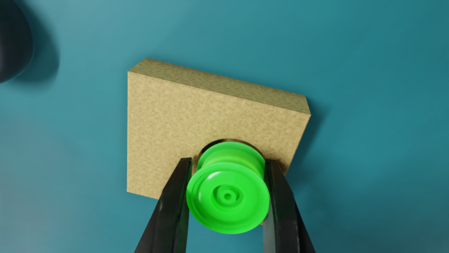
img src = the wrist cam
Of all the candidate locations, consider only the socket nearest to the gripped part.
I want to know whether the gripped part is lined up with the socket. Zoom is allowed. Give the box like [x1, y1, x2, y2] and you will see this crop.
[140, 100, 280, 240]
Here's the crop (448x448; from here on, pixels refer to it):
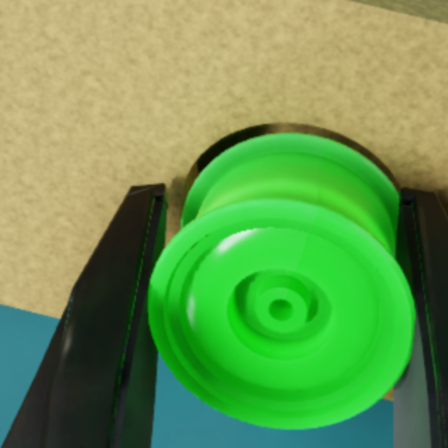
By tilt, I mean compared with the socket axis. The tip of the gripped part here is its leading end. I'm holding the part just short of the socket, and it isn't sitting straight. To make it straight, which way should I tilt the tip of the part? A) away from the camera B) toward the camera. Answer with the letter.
B
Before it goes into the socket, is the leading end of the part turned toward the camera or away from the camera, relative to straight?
away
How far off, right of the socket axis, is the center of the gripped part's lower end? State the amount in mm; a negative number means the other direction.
0.7
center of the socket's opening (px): (292, 220)
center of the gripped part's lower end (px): (294, 237)
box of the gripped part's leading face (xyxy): [182, 131, 411, 334]
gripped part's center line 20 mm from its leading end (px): (279, 319)
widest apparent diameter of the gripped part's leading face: 231 px
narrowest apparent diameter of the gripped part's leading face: 201 px
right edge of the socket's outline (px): (407, 240)
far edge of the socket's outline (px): (279, 303)
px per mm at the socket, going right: 6.6
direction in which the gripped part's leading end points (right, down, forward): [0.13, -0.35, 0.93]
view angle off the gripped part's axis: 31°
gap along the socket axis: 3.6 mm
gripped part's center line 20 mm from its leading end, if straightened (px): (277, 340)
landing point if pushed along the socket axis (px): (297, 222)
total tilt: 10°
